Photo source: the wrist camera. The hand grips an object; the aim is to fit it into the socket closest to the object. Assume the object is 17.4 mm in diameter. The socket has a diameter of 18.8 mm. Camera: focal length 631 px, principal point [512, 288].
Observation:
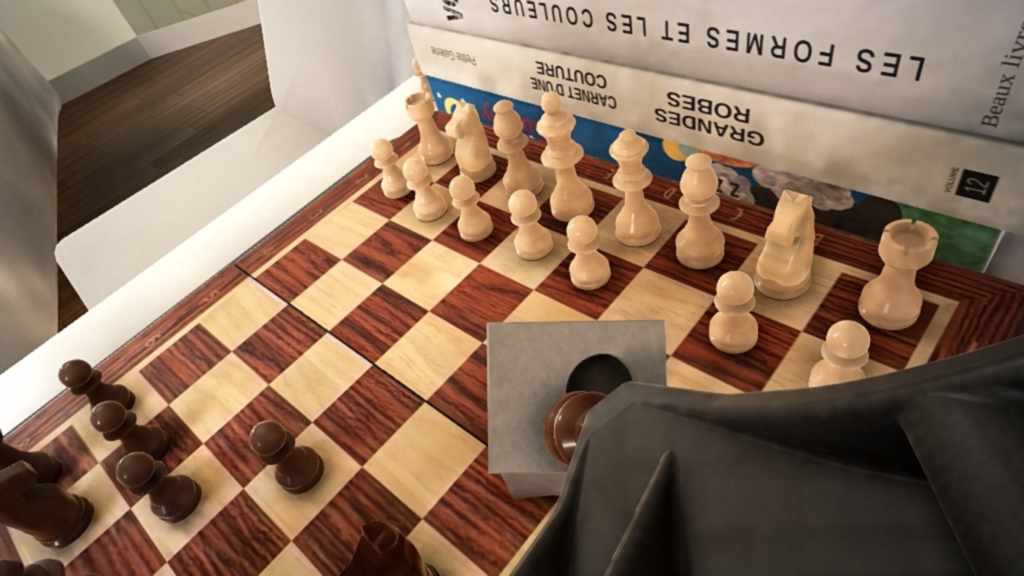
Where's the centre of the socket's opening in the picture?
[605, 392]
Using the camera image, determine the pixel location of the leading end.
[578, 429]
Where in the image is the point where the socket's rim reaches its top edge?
[604, 353]
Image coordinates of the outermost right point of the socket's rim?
[644, 393]
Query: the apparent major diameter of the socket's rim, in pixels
79
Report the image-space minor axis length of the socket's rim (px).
78
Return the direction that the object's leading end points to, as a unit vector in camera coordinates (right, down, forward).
[-0.33, 0.12, 0.93]
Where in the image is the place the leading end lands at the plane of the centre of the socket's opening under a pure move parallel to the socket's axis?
[576, 425]
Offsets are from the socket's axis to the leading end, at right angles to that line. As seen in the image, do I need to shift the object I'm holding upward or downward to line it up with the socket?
upward
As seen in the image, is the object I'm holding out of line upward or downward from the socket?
downward
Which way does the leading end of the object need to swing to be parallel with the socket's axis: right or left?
Right
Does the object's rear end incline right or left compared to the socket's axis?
Right
